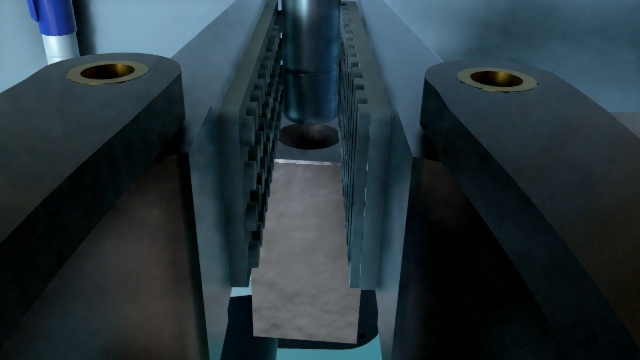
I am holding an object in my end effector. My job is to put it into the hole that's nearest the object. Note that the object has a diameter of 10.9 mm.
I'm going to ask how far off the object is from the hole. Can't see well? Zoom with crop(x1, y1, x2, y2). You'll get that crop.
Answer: crop(170, 20, 410, 260)
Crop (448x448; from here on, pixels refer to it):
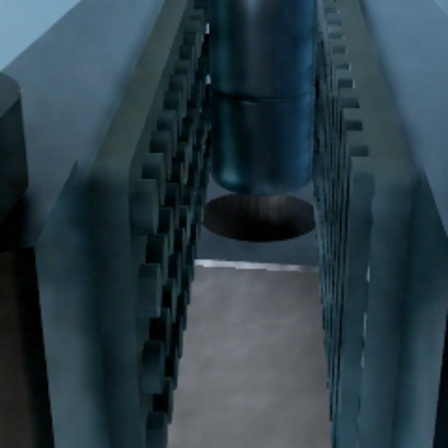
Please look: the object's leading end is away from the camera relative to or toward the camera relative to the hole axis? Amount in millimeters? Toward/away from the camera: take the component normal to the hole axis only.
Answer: Toward, 3.2 mm
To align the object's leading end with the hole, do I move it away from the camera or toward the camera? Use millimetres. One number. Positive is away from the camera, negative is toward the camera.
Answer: 3.2
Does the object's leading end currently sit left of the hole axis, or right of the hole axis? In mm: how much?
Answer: Right, 0.1 mm
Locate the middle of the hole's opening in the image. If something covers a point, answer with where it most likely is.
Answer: (259, 215)
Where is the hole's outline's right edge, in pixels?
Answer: (320, 217)
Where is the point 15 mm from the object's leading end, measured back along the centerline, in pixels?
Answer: (262, 38)
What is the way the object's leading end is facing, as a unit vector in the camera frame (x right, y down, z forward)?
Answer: [-0.02, 0.87, 0.49]
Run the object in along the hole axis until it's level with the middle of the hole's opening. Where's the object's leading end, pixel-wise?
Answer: (260, 227)
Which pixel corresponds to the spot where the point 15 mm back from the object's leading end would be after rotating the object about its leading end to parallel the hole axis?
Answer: (264, 38)
